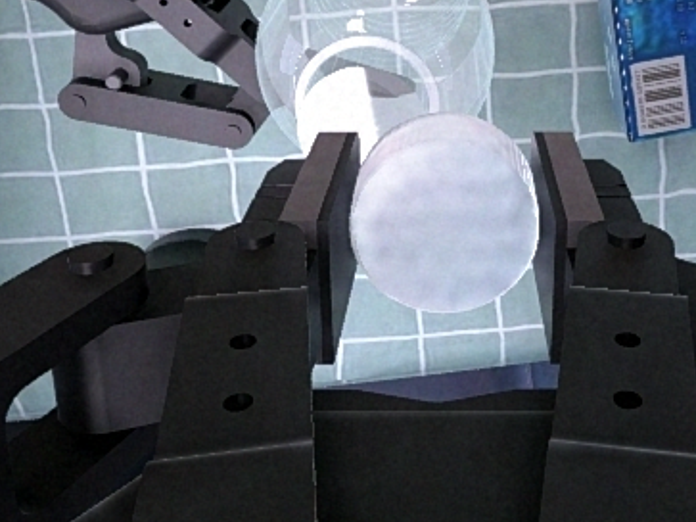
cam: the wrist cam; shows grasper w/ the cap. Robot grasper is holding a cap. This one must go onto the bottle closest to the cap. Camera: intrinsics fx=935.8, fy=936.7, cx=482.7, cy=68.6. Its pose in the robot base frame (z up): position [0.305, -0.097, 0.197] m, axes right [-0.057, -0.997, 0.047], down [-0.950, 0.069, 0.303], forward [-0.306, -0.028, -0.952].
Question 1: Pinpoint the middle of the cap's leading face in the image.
[445, 195]

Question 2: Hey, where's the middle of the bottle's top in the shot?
[362, 128]

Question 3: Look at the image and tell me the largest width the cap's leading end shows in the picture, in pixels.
179 px

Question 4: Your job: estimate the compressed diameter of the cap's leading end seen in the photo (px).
163 px

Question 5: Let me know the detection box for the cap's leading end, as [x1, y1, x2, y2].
[355, 111, 534, 275]

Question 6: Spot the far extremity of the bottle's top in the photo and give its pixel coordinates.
[357, 188]

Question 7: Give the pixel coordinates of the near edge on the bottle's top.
[367, 66]

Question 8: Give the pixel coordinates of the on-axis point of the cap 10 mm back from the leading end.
[444, 221]

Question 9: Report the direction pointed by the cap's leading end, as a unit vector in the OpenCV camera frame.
[-0.04, -0.29, 0.96]

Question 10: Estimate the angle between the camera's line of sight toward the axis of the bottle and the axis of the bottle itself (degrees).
22 degrees

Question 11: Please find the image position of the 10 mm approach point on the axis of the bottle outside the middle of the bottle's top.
[358, 148]

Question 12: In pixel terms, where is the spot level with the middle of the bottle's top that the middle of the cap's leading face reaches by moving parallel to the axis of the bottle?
[443, 130]

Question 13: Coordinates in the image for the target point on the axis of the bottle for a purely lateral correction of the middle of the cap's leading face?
[349, 193]

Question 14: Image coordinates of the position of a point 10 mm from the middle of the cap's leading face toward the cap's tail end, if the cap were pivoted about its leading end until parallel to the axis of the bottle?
[445, 222]

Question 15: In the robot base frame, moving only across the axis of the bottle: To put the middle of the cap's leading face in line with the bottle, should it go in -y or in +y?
+y

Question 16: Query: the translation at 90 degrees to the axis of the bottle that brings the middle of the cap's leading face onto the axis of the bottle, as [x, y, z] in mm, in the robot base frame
[1.6, 16.1, 0.0]

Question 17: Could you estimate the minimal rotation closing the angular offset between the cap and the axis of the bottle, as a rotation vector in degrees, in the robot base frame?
[1, -1, 0]

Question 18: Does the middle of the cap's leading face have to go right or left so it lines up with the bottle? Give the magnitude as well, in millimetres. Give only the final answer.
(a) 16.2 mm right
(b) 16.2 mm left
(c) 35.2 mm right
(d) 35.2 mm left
b

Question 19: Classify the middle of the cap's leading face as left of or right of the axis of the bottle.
right

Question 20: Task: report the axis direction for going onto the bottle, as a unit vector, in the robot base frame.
[0.00, 0.00, -1.00]
